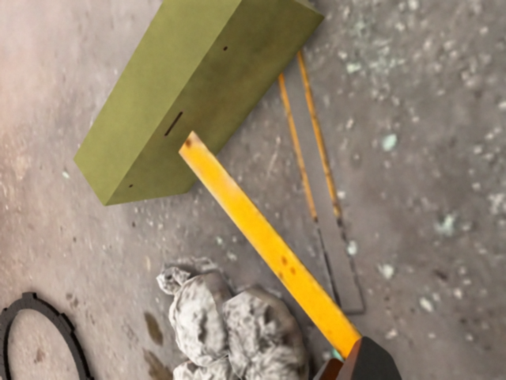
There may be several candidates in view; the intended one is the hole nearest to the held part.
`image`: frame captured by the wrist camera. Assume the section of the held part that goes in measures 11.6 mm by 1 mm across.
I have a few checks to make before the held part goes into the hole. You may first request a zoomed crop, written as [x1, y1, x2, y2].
[140, 80, 280, 220]
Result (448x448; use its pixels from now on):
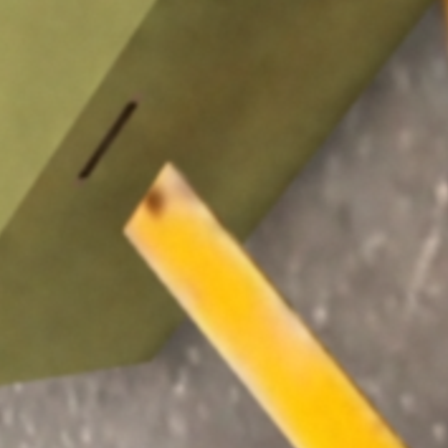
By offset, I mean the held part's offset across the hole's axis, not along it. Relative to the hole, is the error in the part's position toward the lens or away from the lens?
Away from the lens
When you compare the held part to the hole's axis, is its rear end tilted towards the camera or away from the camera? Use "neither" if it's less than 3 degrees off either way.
neither
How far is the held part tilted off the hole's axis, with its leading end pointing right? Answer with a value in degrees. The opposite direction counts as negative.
-2
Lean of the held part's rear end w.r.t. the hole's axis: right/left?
Right
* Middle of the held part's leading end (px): (146, 195)
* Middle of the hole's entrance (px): (107, 141)
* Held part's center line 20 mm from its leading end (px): (249, 320)
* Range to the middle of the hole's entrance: 17.1 cm
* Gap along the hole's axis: 8 mm
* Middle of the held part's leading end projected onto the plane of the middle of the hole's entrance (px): (108, 146)
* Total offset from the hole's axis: 1 mm
